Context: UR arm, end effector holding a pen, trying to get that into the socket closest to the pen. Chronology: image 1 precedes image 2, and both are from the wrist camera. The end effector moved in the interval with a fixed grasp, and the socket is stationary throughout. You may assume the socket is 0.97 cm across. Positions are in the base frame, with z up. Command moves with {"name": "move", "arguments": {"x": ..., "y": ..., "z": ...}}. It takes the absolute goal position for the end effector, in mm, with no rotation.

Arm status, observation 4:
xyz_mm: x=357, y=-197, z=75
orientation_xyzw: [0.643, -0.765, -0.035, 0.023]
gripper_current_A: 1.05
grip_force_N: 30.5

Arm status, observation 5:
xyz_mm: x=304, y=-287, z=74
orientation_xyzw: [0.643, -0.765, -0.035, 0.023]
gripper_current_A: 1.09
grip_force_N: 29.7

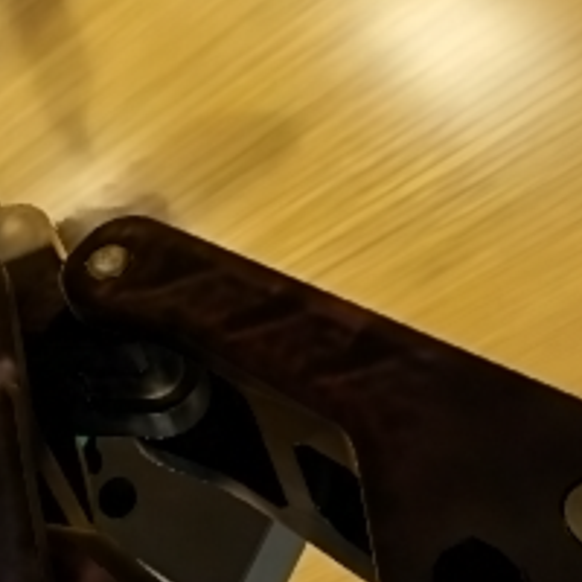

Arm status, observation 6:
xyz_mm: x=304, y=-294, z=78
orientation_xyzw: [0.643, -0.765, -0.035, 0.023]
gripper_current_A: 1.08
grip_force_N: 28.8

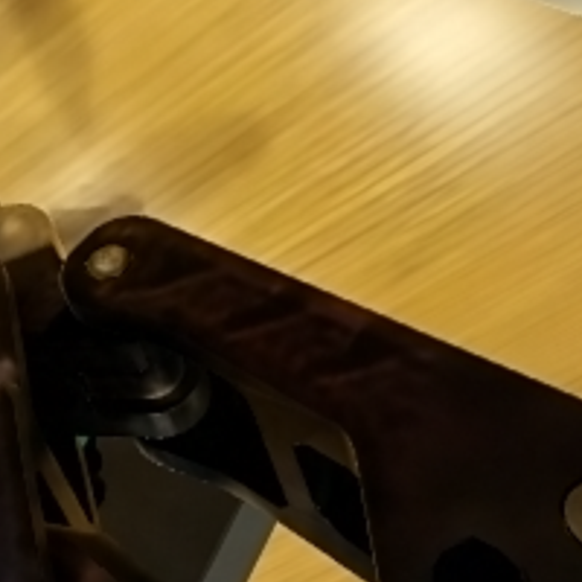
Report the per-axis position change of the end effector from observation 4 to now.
x=-53, y=-97, z=3
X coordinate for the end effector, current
304
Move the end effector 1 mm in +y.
{"name": "move", "arguments": {"x": 304, "y": -293, "z": 78}}
